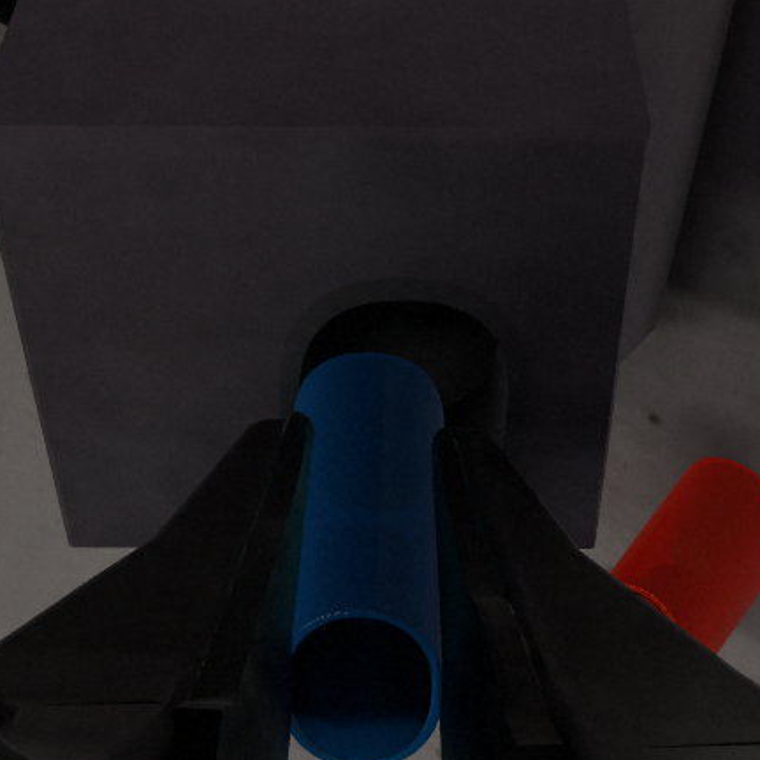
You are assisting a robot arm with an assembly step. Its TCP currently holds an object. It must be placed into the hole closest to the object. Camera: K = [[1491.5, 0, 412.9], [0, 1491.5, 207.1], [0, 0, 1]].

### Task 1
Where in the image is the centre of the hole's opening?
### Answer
(403, 412)

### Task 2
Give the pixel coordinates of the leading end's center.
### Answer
(369, 440)

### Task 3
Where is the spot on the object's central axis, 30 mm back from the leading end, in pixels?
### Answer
(360, 688)

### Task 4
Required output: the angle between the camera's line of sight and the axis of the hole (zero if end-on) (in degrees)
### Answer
48 degrees

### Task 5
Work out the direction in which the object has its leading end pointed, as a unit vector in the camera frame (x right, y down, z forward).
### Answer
[0.00, -0.64, 0.77]

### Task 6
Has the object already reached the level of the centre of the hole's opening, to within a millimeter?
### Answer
yes

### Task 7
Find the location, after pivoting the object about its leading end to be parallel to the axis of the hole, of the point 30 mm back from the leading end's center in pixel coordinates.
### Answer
(361, 689)

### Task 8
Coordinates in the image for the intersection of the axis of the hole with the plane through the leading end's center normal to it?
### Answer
(403, 416)

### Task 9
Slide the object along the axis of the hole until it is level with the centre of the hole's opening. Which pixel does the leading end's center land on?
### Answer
(369, 436)

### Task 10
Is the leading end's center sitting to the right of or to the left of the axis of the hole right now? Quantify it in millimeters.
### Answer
left, 3.6 mm

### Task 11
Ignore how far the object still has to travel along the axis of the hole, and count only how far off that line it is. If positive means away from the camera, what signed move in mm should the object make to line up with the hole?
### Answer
-3.9 mm
